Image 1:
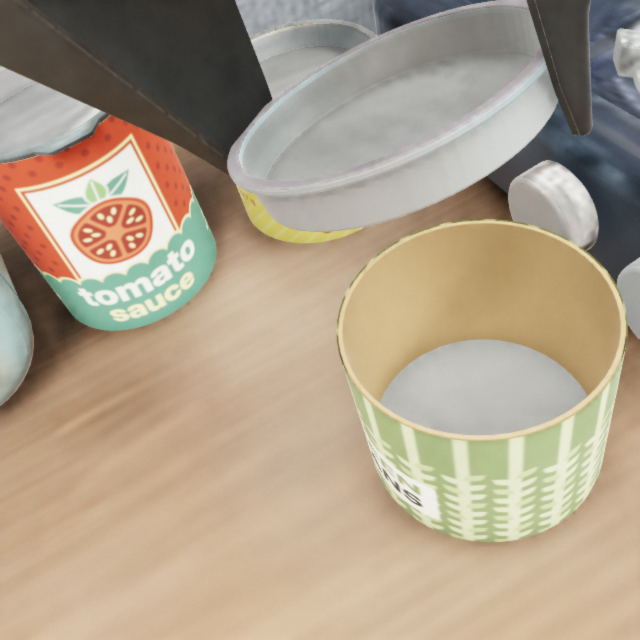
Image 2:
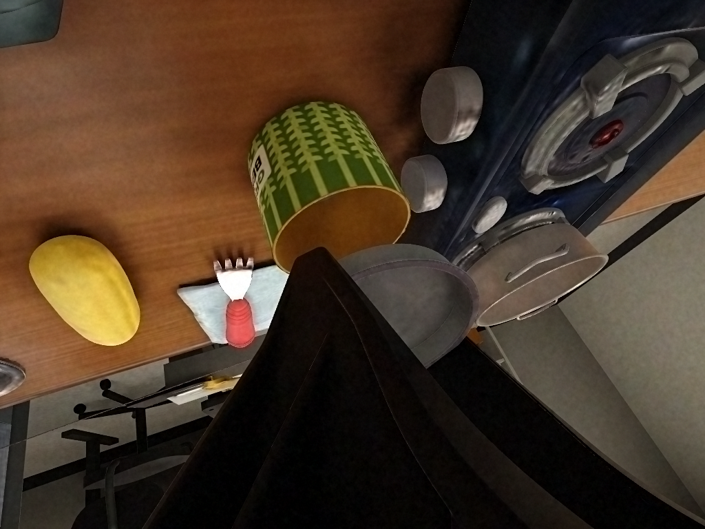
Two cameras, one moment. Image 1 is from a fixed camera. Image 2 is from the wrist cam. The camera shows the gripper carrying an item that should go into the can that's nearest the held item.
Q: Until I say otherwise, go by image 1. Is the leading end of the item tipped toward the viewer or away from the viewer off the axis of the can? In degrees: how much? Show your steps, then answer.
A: If it were straight, the item would be seen about 54° from end-on
It's seen about 67° from end-on
Its tail end leans 67 - 54 = 13° away from the viewer, so its leading end points toward the viewer
Answer: Toward, 13 degrees
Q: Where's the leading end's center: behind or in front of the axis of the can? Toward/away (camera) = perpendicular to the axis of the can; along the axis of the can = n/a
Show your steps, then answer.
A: Image 1: leading end at [401, 138], can at [474, 316]
Image 2: leading end at [376, 311], can at [344, 238]
Let g be the gap along the axis, d the offset away from image 1's camera, and s the offset to the right in image 1
s ≈ -11.4 mm
In image 1 it looks 34.6 mm out along the axis: 0.63 g + 0.77 d + 0.04 s = 34.6
In image 2 it looks 27.2 mm out along the axis: 0.85 g - 0.36 d + 0.39 s = 27.2
Solving: g = 42.0 mm, d = 11.2 mm
Answer: Behind
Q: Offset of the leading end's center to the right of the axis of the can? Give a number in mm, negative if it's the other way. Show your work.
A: Leading end at [401, 138], can at [474, 316]
Gap along the axis ≈ 42.1 mm
Pushed straight in, it lands at [421, 285]
Its miss has a component of 50.3 px to the left
Scale that way ≈ 4.41 px/mm
Offset = 50.3 / 4.41 = 11.4 mm
Answer: -11.4
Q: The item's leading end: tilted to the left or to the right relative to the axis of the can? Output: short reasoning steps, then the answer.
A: Leading end at [401, 138]
10 mm back along its center line: [382, 91]
If it were straight, that would be at [395, 92]
The difference has a component of 13.4 px to the left
At about 5.55 px/mm, that's 13.4 / 5.55 = 2.4 mm
Its tail end leans asin(2.4 / 10) = 14° that way, so its leading end points to the right
Answer: Right
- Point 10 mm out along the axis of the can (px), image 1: [473, 286]
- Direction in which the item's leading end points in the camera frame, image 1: [0.42, 0.73, 0.54]
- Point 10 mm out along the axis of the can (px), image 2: [351, 256]
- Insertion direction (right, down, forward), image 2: [-0.34, -0.82, 0.47]
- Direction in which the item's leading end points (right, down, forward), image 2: [-0.25, -0.65, 0.72]
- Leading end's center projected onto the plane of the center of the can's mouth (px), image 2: [336, 218]
